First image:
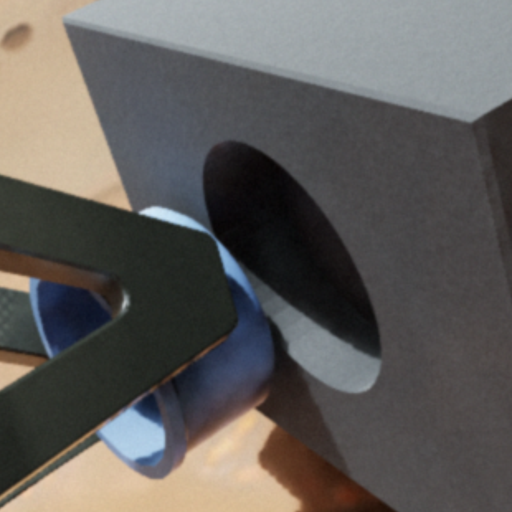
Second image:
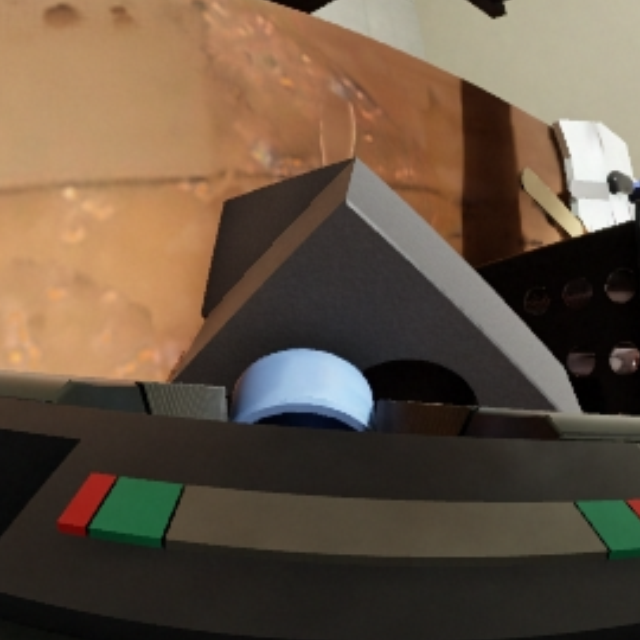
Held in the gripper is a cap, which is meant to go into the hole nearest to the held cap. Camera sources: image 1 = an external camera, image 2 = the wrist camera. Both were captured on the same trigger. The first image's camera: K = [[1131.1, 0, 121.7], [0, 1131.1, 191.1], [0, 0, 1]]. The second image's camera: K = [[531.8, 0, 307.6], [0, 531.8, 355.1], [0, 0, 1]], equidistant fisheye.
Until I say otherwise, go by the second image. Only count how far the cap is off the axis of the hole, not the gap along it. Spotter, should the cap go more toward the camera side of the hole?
No

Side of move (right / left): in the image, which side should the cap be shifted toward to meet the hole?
Right

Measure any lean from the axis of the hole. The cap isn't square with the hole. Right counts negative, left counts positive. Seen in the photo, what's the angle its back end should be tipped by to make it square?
7°

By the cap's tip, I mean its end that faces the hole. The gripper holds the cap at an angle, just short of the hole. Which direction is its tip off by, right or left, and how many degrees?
Left, 7 degrees
